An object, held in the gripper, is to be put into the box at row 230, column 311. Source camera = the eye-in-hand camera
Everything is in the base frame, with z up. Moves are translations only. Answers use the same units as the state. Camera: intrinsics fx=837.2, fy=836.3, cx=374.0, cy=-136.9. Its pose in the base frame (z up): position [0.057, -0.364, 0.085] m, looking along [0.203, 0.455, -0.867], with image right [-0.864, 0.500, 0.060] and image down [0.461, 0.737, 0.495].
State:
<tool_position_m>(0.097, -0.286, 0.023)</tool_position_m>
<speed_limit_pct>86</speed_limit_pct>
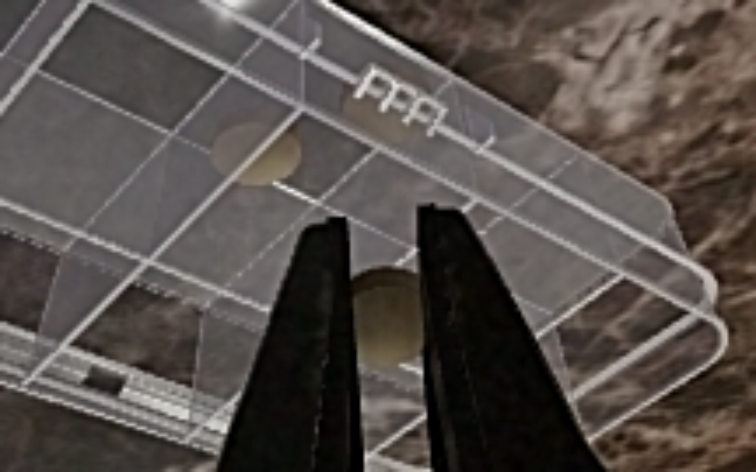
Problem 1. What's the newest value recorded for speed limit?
86%
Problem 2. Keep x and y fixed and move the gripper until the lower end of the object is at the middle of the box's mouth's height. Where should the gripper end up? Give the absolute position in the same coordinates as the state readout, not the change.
(0.097, -0.286, 0.021)
